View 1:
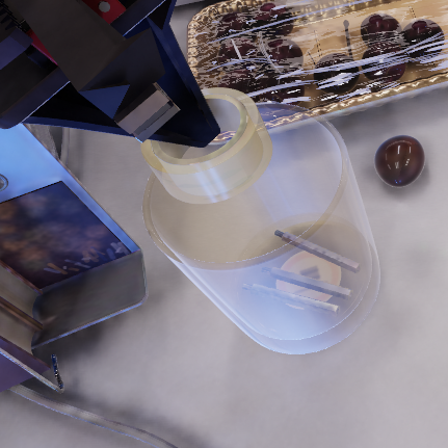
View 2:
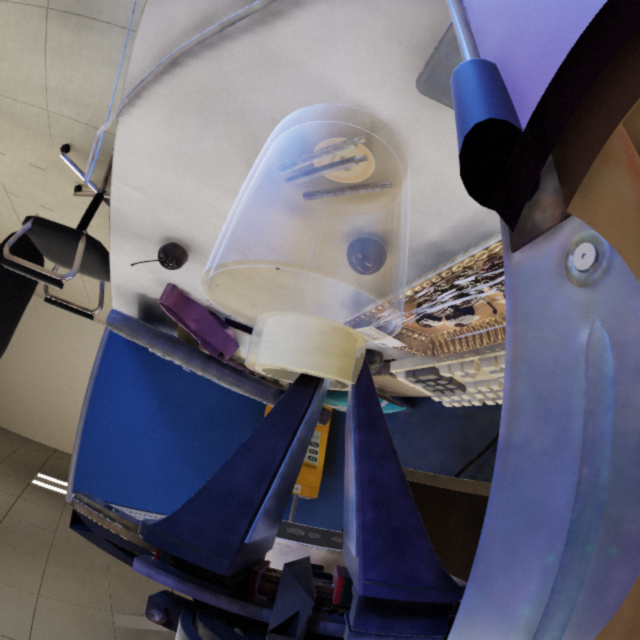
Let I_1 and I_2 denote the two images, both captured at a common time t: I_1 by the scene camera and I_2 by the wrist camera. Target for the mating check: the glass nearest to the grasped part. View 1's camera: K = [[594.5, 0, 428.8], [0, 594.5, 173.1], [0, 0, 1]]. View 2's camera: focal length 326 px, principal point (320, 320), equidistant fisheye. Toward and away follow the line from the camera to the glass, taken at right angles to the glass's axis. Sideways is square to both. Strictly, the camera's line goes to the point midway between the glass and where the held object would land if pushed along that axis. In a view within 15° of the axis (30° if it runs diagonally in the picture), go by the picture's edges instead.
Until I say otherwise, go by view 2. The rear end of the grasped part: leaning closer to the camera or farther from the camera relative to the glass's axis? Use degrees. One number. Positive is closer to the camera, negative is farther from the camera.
-1
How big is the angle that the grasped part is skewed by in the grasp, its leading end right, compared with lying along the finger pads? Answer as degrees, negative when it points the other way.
0
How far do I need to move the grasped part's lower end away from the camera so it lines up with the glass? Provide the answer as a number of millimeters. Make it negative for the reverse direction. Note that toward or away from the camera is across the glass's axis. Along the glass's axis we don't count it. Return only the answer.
+6
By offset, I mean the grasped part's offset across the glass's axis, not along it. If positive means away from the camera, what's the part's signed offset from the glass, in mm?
-6 mm
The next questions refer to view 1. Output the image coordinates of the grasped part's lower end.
(217, 159)
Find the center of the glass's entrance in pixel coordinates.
(246, 176)
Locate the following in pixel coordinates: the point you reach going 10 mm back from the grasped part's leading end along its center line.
(207, 141)
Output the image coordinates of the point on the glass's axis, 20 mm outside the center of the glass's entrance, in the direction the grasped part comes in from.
(226, 141)
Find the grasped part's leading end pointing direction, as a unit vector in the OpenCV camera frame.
[0.09, 0.63, 0.77]
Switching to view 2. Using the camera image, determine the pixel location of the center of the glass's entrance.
(299, 312)
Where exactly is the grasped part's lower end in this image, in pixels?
(310, 332)
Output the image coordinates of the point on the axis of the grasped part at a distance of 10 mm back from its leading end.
(305, 359)
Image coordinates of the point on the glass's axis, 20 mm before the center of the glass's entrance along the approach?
(287, 362)
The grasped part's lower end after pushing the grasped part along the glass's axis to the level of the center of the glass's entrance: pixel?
(315, 311)
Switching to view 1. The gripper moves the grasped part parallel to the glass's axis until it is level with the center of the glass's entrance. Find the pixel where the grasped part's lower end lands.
(226, 173)
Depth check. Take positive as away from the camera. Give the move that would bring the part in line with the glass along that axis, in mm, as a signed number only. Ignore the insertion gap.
-6
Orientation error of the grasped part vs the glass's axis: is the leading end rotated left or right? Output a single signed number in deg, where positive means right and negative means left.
-1
